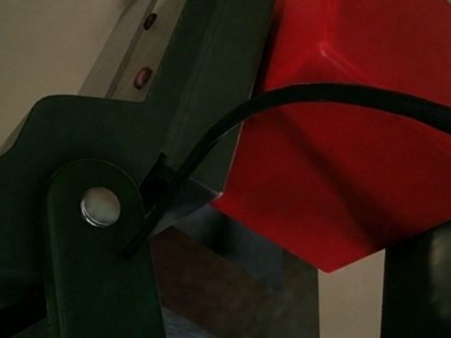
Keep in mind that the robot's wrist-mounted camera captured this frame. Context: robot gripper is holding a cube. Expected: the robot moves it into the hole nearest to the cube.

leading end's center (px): [262, 148]
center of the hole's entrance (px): [215, 171]
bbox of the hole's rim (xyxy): [112, 63, 285, 294]
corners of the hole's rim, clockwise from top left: [159, 63], [285, 160], [281, 294], [112, 187]
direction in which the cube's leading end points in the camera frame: [-0.62, 0.47, 0.62]
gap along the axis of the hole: 17.7 mm
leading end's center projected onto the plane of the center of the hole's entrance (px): [217, 184]
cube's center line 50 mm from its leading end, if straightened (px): [425, 20]
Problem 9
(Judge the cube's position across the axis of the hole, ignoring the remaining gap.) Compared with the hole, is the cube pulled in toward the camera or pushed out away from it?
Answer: Pulled in
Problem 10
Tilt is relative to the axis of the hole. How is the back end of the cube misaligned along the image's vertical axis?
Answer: Tilted down
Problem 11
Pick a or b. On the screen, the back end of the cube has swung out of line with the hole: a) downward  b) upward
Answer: a
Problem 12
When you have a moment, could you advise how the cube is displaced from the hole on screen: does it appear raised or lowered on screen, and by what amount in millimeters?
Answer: Lowered, 3.1 mm
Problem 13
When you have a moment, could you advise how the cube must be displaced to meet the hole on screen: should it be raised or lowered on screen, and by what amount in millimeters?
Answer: Raised, 3.1 mm
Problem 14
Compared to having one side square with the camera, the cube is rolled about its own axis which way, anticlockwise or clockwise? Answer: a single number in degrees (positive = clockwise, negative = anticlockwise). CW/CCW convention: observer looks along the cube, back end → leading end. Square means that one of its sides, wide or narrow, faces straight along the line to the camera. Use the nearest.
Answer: -31
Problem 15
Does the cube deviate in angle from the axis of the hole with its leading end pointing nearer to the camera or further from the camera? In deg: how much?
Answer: further, 10°
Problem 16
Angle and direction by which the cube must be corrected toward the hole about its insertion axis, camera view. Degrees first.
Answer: 2° clockwise
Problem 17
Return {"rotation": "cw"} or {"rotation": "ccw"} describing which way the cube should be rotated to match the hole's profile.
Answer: {"rotation": "cw"}
